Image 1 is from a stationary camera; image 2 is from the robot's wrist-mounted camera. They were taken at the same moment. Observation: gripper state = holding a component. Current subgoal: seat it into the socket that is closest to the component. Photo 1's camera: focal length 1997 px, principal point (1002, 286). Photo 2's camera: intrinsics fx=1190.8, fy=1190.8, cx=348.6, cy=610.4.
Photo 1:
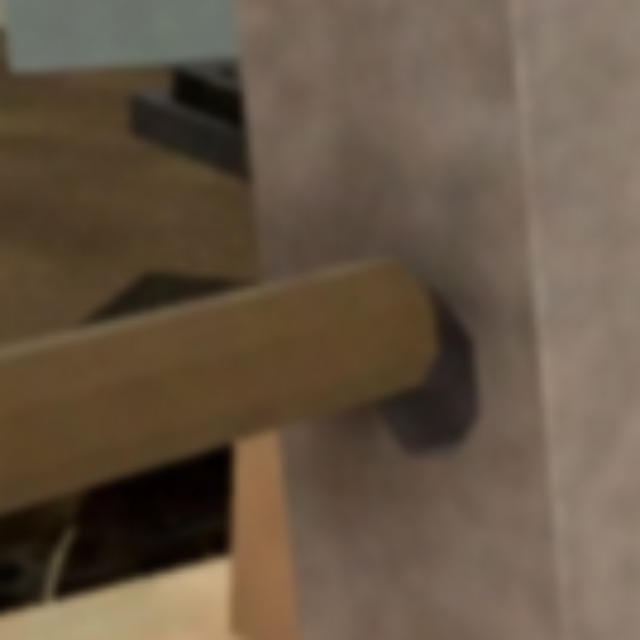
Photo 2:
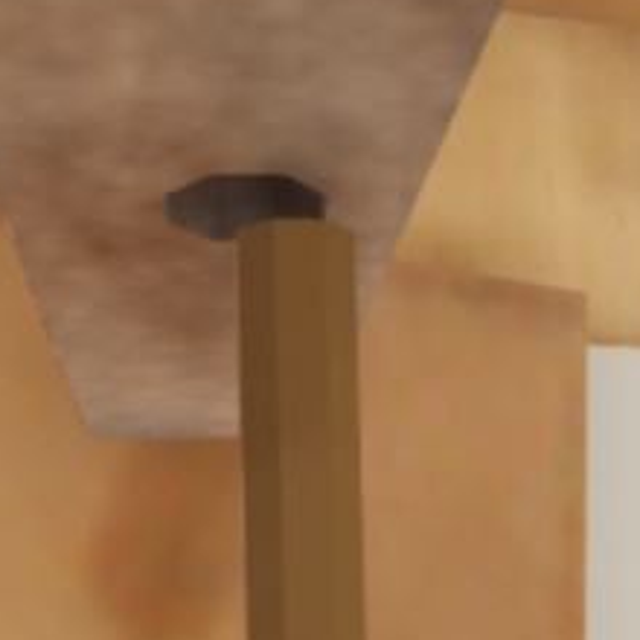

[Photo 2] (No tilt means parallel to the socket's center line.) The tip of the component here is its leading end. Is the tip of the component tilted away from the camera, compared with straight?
No

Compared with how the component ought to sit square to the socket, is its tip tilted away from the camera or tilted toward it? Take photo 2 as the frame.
Toward it

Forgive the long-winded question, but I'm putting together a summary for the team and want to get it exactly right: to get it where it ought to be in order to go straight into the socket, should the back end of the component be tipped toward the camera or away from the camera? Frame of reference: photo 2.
Toward

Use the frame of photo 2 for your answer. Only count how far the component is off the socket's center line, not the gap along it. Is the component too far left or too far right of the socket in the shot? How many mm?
Right, 3.4 mm

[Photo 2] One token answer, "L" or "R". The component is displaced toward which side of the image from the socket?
R

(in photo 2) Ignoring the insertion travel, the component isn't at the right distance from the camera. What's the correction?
Move it farther from the camera.
